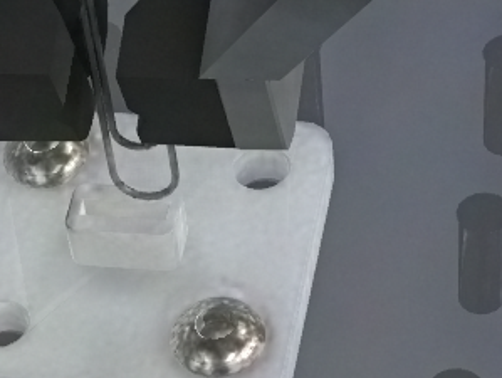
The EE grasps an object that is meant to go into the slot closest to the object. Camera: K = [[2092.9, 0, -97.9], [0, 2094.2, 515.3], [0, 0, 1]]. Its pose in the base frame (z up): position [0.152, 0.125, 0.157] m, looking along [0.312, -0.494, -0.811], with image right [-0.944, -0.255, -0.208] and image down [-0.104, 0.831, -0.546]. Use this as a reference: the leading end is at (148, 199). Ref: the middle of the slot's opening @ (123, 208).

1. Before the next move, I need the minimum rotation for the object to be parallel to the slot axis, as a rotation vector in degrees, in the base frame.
[-2, -1, 0]
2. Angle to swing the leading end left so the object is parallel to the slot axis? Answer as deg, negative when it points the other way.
0
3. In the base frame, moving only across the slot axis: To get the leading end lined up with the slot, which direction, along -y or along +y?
-y
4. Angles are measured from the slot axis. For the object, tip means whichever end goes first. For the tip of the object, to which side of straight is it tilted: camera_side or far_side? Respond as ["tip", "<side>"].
["tip", "camera_side"]
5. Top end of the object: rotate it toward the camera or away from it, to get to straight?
Toward
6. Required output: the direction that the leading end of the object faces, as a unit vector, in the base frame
[-0.02, 0.03, -1.00]
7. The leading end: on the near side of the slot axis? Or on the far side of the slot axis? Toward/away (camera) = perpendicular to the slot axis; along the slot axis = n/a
near side
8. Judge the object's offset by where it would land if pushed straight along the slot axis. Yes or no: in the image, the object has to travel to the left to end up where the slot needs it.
Yes
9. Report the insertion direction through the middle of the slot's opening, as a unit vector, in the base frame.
[0.00, 0.00, -1.00]
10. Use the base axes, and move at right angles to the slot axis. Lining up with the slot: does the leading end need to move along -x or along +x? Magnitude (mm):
+x, 3 mm
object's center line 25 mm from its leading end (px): (117, 25)
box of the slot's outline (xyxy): [78, 197, 168, 218]
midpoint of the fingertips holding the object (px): (132, 87)
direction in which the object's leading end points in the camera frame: [0.22, 0.57, 0.79]
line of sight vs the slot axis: 42 degrees
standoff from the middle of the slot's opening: 3 mm
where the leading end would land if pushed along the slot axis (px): (151, 214)
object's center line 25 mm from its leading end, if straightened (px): (120, 30)
